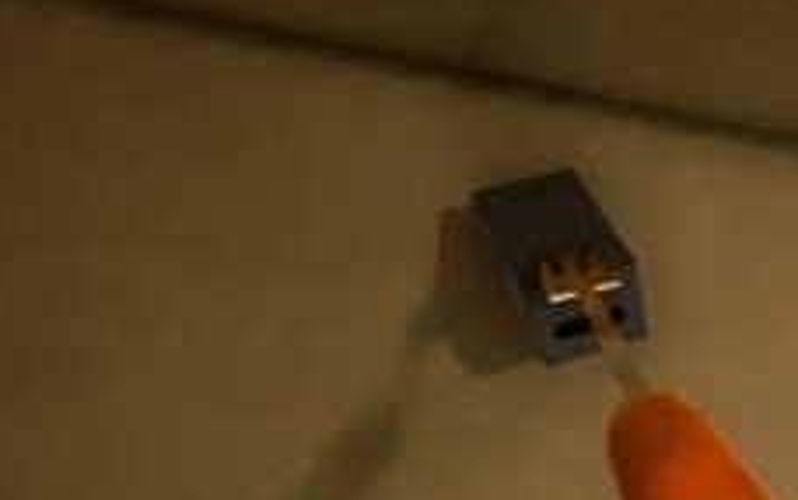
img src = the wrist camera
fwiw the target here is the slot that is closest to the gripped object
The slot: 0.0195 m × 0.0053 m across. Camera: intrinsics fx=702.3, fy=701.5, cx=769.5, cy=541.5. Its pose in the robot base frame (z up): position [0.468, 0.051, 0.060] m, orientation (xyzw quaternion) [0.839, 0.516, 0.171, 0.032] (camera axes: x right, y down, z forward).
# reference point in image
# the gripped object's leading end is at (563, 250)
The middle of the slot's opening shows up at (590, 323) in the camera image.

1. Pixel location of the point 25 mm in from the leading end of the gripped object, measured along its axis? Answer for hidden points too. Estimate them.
(583, 286)
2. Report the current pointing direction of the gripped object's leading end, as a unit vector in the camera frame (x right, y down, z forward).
[-0.38, -0.60, 0.70]
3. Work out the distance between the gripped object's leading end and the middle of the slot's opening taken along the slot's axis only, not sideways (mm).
1.0 mm
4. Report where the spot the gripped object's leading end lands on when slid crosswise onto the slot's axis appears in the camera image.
(591, 325)
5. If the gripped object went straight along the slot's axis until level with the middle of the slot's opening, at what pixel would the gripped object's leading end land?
(562, 248)
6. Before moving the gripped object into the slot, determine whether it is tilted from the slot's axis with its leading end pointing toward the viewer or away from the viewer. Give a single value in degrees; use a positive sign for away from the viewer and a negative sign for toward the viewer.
14
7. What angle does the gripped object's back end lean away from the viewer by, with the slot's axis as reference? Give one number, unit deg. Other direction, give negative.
-14
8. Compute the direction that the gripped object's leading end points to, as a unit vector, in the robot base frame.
[-0.45, 0.03, -0.89]
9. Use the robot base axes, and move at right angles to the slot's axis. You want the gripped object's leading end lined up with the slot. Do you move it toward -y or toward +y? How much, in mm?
-y, 1.6 mm
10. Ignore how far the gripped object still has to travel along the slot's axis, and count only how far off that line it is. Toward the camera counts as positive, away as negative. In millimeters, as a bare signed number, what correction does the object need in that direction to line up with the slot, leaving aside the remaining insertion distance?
-22.8
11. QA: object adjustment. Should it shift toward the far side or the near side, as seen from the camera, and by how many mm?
Far side, 22.8 mm
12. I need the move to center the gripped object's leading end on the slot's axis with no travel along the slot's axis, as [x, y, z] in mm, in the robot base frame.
[17.6, -1.6, -14.9]
